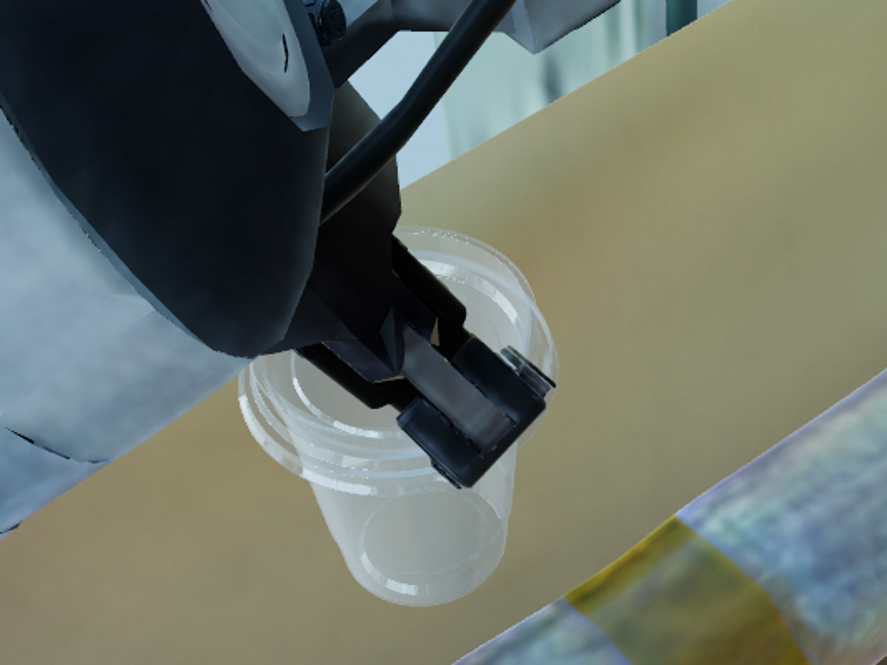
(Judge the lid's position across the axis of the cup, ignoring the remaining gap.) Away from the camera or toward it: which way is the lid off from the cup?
toward
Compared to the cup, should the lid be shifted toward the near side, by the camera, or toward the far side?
Toward the far side, 25.6 mm.
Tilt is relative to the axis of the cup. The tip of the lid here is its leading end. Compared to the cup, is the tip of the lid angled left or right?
Left.
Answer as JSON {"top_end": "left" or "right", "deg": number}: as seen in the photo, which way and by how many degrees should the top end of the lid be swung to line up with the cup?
{"top_end": "left", "deg": 2}
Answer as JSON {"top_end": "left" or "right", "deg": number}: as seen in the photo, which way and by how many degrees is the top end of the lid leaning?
{"top_end": "right", "deg": 2}
